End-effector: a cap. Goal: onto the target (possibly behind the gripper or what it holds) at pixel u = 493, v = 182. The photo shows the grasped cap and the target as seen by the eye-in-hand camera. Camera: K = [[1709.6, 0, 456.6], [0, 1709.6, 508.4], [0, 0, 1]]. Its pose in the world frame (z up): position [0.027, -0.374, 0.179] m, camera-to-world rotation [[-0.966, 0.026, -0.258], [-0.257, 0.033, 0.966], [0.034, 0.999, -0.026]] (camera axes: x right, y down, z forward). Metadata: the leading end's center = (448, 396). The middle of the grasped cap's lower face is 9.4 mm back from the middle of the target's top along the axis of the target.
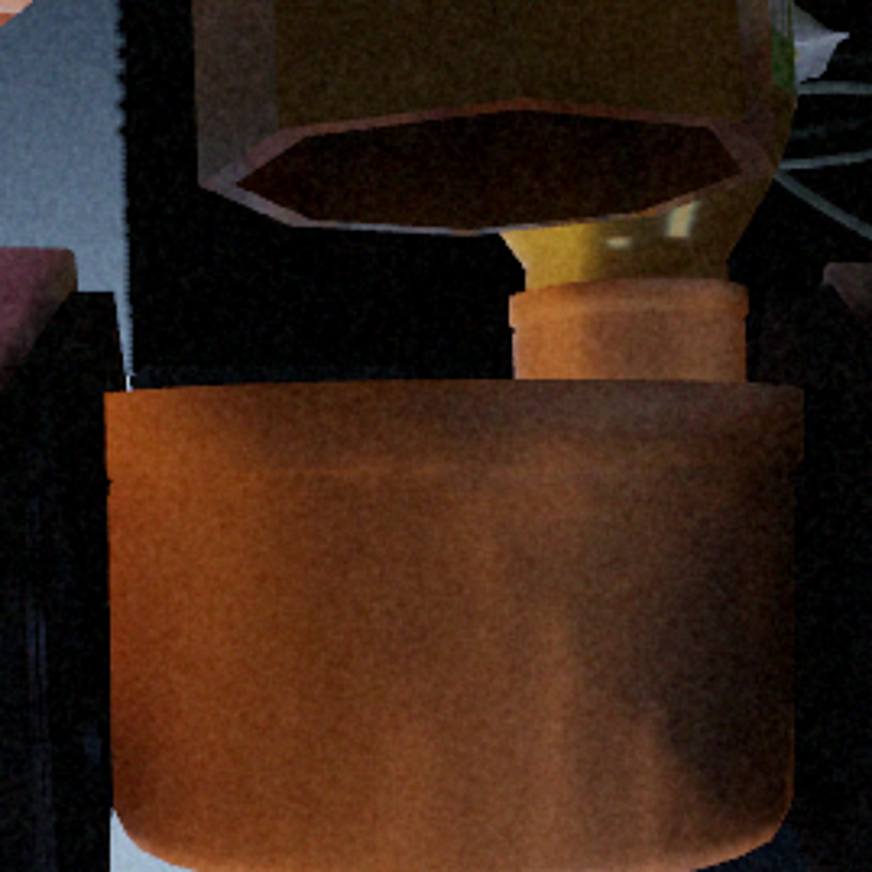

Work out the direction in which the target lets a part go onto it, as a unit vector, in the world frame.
[0.00, 0.00, -1.00]

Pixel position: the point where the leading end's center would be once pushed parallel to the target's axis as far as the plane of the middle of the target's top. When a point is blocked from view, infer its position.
(441, 185)

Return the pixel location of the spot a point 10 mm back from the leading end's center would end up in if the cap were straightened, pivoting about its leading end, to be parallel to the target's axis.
(456, 620)

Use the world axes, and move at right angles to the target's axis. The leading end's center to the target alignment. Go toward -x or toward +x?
-x

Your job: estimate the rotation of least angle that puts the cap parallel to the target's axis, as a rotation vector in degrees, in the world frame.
[3, 0, 0]

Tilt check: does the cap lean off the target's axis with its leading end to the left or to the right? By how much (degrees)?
1 degree right

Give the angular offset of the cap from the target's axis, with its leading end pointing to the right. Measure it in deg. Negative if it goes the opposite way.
1

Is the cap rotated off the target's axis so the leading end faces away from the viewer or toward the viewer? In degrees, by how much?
3 degrees toward

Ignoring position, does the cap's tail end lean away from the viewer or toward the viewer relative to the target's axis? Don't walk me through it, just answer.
away

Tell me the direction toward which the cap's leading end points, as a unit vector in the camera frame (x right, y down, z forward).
[-0.01, -1.00, -0.03]

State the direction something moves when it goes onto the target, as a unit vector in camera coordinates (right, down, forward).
[-0.03, -1.00, 0.03]
